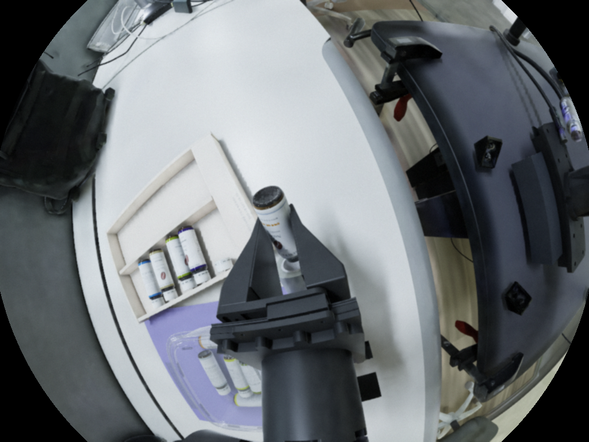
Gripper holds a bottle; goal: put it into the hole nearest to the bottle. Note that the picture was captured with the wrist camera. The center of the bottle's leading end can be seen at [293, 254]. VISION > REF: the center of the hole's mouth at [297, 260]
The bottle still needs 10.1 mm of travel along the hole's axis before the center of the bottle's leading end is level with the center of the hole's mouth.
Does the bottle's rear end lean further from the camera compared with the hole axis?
no
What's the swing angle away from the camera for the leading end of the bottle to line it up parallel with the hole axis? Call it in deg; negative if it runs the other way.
-20.0
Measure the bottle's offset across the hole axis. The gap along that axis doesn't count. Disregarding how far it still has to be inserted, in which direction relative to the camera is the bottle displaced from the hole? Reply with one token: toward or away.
toward
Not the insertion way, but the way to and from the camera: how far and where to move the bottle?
5 mm farther from the camera
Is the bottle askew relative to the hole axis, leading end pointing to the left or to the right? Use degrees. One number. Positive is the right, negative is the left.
-1.4
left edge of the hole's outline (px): [283, 267]
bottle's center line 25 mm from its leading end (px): [285, 237]
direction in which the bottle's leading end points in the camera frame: [0.27, 0.69, 0.67]
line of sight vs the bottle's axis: 39.6°
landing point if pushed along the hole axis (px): [298, 262]
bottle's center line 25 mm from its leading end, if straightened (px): [282, 232]
